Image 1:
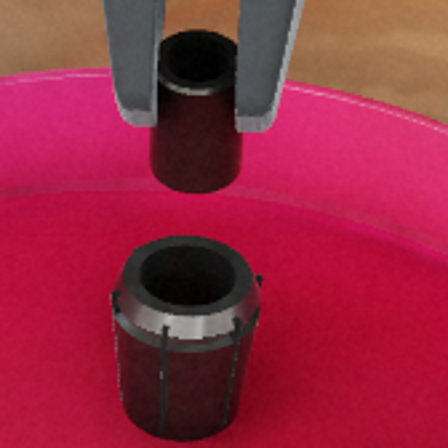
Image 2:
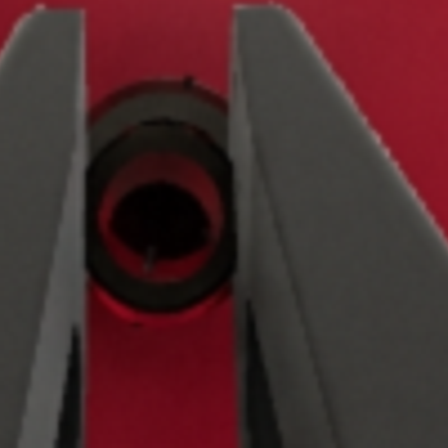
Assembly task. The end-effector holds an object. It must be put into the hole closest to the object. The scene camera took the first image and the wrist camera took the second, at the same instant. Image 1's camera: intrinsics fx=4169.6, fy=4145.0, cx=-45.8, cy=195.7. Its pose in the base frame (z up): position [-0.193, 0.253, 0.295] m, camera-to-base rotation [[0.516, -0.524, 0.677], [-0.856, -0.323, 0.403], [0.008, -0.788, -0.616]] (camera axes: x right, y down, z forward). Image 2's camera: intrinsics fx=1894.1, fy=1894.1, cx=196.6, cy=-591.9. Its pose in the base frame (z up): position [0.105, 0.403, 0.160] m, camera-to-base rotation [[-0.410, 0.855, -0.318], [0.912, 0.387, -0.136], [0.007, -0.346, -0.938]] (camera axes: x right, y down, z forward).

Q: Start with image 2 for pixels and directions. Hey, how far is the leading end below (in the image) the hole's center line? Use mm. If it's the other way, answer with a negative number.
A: 2
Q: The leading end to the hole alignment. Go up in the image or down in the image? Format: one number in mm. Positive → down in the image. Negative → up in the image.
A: -2
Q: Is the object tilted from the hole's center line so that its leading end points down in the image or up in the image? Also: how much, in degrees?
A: 8 deg down
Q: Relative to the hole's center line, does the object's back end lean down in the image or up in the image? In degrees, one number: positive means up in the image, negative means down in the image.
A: 8
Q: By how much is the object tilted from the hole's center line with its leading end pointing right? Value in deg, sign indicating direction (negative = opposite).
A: -1
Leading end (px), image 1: [195, 164]
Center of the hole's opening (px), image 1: [187, 275]
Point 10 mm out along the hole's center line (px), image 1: [191, 200]
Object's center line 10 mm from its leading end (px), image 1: [197, 95]
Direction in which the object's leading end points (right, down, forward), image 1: [0.03, 0.70, 0.71]
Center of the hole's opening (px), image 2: [163, 198]
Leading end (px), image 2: [159, 239]
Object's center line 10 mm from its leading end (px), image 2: [160, 224]
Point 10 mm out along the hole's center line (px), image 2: [162, 206]
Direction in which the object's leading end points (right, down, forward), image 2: [-0.02, 0.47, 0.88]
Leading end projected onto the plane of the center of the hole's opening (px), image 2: [161, 226]
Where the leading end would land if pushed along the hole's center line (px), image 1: [190, 265]
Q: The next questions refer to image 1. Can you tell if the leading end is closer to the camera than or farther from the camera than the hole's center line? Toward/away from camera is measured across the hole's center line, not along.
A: Farther
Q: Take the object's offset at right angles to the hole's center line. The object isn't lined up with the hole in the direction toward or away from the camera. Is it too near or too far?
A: Too far
